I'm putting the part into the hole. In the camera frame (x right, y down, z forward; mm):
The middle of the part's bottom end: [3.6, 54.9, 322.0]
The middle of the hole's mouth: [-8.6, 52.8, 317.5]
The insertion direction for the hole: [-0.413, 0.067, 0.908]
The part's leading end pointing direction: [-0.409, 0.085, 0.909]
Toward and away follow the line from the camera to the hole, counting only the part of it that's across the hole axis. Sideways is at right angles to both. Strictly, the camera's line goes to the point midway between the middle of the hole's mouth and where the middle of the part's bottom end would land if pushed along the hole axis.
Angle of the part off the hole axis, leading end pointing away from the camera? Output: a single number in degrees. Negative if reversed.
0
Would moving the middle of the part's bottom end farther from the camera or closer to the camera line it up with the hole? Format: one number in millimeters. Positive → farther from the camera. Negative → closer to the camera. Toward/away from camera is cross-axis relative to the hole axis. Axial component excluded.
-13
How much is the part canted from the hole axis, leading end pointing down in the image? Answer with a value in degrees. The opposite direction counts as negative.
1
